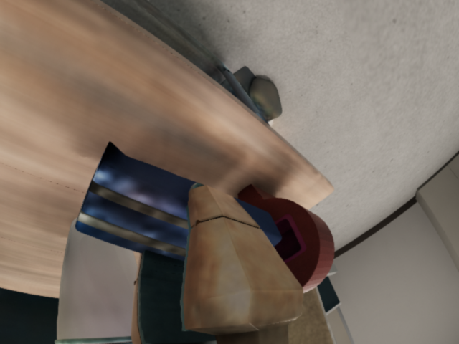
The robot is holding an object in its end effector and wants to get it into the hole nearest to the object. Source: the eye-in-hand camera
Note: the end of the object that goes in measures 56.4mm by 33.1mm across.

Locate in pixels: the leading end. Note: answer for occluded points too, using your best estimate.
(255, 246)
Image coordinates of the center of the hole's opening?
(268, 248)
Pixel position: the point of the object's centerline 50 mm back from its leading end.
(207, 231)
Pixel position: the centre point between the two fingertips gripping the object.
(182, 215)
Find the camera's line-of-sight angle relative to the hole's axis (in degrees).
29.2°
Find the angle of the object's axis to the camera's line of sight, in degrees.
46.5°
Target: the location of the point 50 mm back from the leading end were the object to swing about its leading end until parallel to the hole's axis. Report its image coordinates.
(216, 239)
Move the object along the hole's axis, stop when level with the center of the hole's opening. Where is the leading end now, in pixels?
(268, 248)
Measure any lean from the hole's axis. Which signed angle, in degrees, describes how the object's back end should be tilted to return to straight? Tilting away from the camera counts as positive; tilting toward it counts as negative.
-13.6°
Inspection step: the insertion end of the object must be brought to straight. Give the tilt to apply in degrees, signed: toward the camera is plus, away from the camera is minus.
-13.6°
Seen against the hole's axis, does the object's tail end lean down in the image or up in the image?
up
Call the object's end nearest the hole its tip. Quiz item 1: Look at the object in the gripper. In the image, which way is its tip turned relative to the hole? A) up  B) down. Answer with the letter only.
B
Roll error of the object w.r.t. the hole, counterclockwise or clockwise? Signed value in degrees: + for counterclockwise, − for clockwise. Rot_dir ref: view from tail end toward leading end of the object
8.8
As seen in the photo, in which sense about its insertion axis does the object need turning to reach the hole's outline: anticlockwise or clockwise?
clockwise
